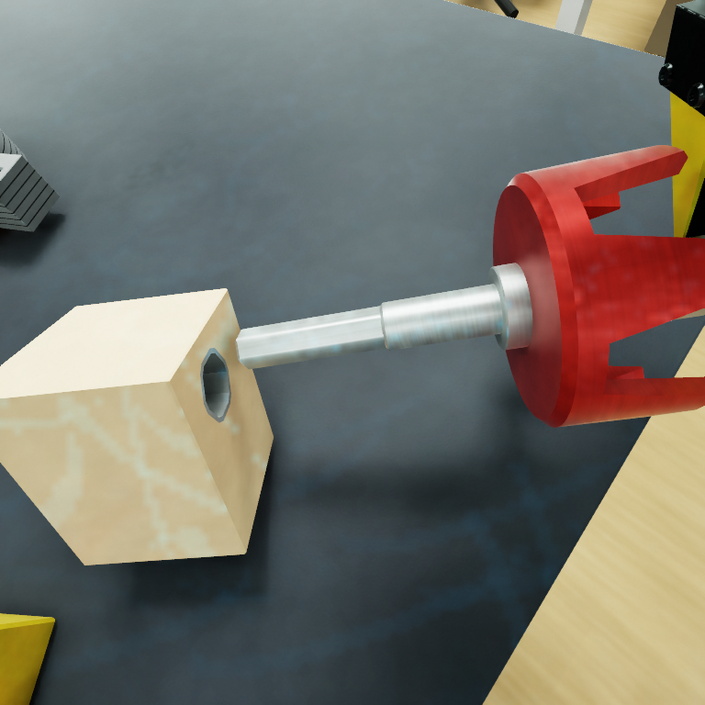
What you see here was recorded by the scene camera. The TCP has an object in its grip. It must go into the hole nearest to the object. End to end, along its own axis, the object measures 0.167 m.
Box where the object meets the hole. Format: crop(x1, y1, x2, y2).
crop(180, 230, 380, 430)
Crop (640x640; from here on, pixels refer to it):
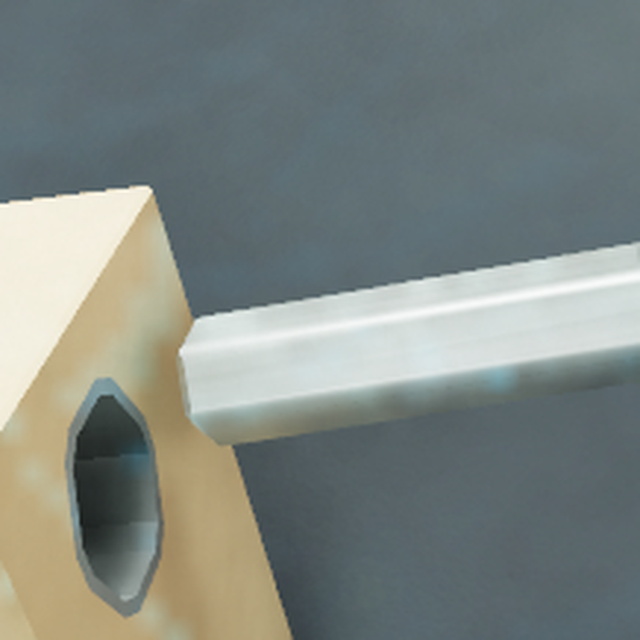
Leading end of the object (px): [201, 384]
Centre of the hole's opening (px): [118, 496]
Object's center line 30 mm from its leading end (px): [558, 326]
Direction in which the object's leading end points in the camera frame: [-0.98, 0.15, 0.15]
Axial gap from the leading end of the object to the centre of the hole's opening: 5.0 mm
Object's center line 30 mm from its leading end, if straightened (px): [563, 344]
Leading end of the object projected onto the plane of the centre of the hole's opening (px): [142, 390]

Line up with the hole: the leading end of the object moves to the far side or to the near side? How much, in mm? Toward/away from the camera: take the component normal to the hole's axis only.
Near side, 7.1 mm

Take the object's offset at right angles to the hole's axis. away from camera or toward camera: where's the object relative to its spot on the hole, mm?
away from camera, 7.1 mm

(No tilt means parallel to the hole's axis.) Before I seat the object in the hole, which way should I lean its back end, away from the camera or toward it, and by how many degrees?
Away from the camera, by 4 degrees.

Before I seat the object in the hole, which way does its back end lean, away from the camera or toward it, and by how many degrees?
Toward the camera, by 4 degrees.

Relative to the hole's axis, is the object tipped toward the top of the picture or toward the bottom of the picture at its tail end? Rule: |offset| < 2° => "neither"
Up

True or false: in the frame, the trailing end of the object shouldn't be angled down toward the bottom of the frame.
False

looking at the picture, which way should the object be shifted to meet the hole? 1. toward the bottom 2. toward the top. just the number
1

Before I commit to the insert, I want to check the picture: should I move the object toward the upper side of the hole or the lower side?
Move it toward the lower side in the picture.
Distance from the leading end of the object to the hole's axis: 10.8 mm
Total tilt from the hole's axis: 5°
